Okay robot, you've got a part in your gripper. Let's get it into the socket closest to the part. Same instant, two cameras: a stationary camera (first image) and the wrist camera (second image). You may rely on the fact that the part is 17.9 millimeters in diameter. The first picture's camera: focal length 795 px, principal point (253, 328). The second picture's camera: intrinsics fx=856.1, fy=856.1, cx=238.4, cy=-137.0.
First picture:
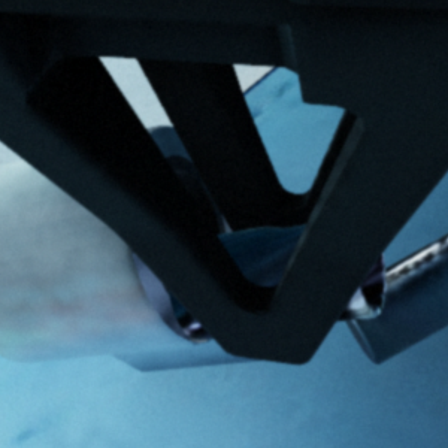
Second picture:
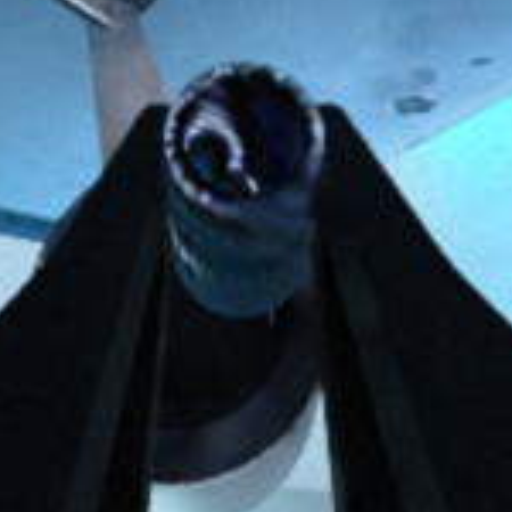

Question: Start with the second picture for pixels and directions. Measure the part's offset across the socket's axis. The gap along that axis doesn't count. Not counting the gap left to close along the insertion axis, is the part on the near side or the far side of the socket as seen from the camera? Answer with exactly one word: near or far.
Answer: far
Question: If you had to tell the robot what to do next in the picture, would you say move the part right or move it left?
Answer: I'd say move it left.
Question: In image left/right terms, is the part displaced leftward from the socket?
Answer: No
